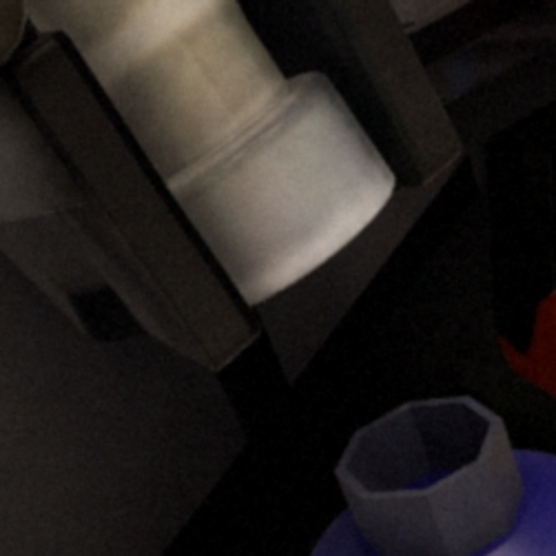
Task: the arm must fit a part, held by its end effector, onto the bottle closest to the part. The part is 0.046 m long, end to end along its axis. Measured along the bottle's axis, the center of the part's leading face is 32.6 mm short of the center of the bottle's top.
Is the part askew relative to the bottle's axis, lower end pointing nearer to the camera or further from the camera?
Nearer
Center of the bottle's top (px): (417, 445)
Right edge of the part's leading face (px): (395, 175)
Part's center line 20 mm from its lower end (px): (197, 104)
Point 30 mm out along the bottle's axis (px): (345, 249)
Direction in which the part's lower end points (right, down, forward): [0.56, 0.74, 0.38]
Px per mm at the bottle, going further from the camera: 4.0
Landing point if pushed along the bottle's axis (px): (377, 455)
